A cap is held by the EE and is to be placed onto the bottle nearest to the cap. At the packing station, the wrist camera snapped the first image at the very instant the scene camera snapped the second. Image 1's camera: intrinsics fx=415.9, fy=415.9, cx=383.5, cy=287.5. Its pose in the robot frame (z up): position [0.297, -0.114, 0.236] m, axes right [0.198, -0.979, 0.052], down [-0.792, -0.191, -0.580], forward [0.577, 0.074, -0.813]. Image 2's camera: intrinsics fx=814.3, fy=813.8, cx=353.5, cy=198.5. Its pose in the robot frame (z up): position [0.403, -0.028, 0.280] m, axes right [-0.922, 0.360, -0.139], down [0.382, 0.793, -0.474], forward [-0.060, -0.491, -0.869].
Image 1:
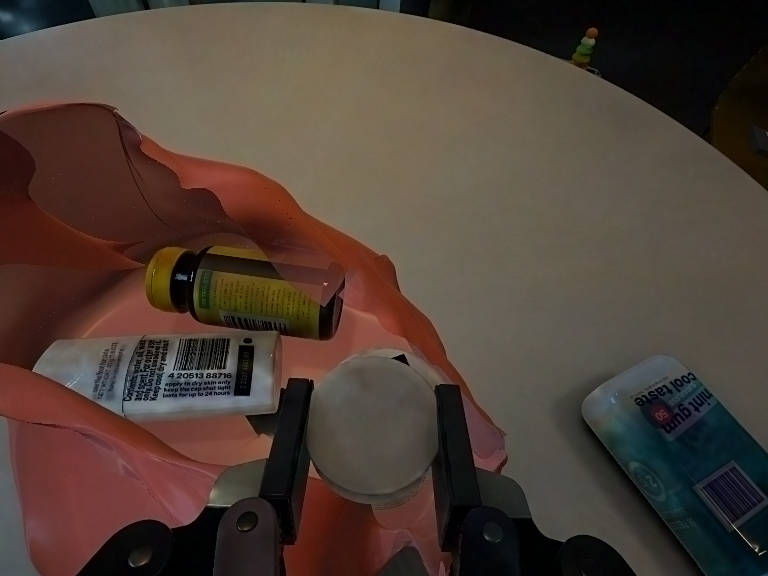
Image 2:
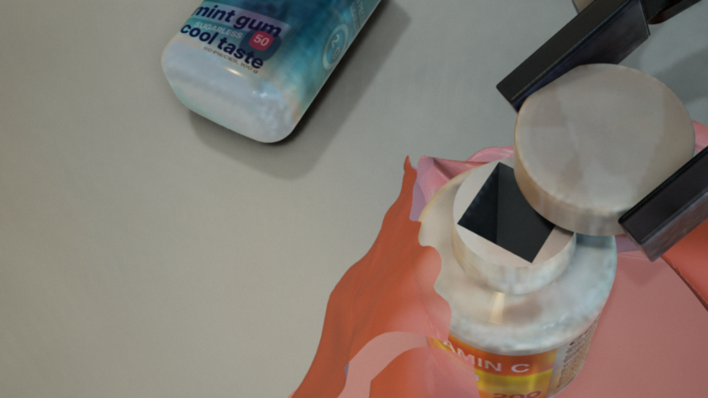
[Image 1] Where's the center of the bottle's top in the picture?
(389, 387)

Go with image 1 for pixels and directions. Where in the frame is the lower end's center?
(372, 432)

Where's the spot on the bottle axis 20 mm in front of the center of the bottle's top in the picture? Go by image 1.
(392, 363)

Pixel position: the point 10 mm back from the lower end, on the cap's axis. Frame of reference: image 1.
(373, 421)

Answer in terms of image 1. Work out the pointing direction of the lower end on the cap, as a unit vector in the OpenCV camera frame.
[-0.04, 0.59, 0.81]

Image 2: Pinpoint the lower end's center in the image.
(596, 161)

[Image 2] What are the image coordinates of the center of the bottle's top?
(514, 210)

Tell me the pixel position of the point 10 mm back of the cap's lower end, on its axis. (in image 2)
(601, 139)

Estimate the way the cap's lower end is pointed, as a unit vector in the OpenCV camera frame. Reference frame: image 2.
[0.15, 0.46, 0.87]

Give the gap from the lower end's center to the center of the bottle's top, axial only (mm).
12

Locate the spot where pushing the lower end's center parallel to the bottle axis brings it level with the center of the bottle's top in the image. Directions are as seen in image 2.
(591, 186)

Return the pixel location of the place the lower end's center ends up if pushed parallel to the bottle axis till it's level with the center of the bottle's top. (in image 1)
(371, 443)

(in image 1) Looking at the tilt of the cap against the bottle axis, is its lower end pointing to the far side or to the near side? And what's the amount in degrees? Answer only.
1° to the near side

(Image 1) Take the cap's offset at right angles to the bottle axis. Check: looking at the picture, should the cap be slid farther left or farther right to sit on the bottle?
Farther right

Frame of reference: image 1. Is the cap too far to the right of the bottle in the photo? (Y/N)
N

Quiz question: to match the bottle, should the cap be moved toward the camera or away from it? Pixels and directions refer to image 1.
Away from it

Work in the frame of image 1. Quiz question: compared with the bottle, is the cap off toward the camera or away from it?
Toward it
